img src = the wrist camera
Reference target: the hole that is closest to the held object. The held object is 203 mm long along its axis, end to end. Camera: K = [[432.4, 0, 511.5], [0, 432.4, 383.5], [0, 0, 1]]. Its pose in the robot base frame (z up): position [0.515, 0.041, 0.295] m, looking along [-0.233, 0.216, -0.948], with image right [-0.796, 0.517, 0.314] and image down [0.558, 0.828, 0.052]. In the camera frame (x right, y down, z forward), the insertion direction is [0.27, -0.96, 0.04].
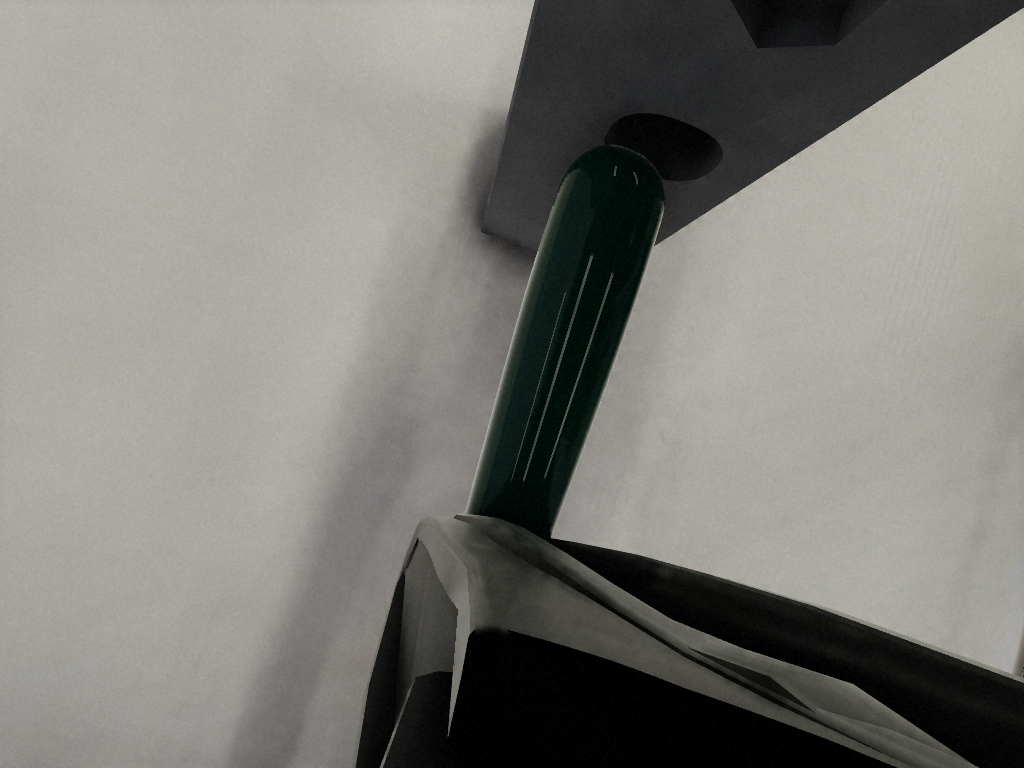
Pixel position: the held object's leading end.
(625, 153)

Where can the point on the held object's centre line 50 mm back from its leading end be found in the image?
(520, 483)

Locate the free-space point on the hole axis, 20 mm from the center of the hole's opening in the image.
(626, 280)

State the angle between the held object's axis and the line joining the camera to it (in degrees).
61 deg

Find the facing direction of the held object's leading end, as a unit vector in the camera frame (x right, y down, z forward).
[0.30, -0.95, -0.02]

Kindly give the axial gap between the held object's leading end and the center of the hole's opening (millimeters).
3 mm

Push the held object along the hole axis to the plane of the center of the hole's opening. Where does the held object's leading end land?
(630, 136)

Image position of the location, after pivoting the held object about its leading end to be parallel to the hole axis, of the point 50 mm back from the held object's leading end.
(533, 491)

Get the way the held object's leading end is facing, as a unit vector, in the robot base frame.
[-0.77, -0.64, 0.06]

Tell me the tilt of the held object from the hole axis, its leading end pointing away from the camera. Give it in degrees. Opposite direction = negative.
-3

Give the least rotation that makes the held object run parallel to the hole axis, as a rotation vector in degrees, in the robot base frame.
[2, -3, 1]

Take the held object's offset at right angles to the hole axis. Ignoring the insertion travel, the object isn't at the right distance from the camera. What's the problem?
It's too close to the camera.

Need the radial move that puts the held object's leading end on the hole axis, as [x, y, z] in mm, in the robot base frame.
[-3.4, 4.0, 0.5]

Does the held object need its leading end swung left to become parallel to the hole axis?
yes

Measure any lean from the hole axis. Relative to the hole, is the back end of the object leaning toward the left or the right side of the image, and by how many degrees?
Toward the left side, 3 degrees

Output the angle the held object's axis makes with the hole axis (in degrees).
4 deg
